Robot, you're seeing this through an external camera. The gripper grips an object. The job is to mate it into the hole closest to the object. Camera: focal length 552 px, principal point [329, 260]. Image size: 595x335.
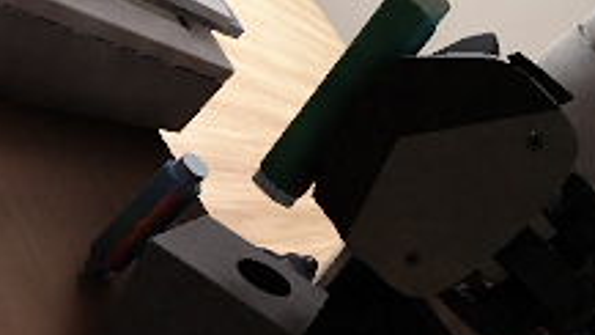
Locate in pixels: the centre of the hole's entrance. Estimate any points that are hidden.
[264, 277]
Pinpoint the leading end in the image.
[271, 192]
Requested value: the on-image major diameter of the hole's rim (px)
62 px
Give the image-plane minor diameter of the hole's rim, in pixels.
25 px
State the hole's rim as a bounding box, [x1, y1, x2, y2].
[237, 258, 291, 296]
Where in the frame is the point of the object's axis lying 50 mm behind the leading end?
[385, 46]
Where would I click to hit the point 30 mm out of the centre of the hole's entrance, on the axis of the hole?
[312, 197]
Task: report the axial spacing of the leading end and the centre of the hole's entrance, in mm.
27.0 mm
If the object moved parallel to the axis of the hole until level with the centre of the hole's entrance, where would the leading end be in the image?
[229, 266]
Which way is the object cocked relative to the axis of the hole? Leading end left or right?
Left
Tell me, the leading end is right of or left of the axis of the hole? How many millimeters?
Left, 11.0 mm
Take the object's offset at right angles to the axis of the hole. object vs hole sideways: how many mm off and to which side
11.0 mm, left
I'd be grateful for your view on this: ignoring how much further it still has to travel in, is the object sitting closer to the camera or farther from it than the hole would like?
closer
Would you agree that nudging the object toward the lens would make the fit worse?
Yes
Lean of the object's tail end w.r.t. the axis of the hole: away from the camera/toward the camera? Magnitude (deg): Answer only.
Away, 3°
